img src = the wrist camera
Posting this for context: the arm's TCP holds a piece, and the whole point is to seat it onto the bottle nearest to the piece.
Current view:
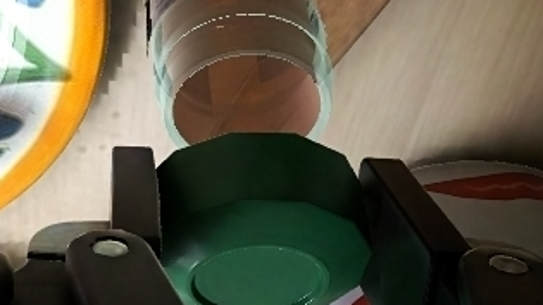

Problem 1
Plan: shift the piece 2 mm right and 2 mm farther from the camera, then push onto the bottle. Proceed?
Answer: No. Tilt the piece's tail end 5 degrees closer to the camera, pivoting on its leading end. Then make that move, and push it straight on.
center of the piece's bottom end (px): [248, 201]
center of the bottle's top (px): [246, 113]
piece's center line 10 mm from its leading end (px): [253, 247]
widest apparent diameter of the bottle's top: 171 px
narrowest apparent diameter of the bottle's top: 123 px
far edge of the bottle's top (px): [253, 171]
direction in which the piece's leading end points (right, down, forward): [0.02, -0.74, 0.67]
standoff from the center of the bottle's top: 25 mm
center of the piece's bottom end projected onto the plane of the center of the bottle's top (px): [237, 109]
